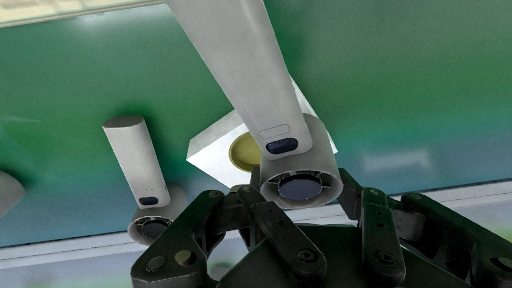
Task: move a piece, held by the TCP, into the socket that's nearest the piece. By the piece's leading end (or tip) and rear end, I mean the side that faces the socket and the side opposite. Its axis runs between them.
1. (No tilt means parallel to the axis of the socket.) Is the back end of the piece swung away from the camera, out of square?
Yes

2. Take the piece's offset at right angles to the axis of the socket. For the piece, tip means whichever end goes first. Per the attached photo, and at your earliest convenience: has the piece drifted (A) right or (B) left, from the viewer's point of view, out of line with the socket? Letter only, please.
A

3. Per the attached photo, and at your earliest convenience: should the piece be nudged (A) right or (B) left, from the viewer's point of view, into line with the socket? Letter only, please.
B

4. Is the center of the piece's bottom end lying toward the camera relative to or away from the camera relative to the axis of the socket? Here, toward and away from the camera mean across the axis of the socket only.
toward

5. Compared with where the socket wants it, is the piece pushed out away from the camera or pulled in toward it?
Pulled in

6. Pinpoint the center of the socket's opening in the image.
[260, 153]

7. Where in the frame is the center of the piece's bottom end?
[293, 136]

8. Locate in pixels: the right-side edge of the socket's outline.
[289, 147]

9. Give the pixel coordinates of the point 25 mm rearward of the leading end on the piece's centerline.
[296, 159]

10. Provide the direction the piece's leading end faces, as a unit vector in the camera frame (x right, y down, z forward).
[0.02, -0.76, 0.65]

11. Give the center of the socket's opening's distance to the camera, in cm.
21.1 cm

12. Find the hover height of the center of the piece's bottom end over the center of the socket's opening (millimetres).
8.9 mm

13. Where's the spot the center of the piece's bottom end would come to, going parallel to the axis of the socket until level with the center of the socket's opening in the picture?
[291, 129]
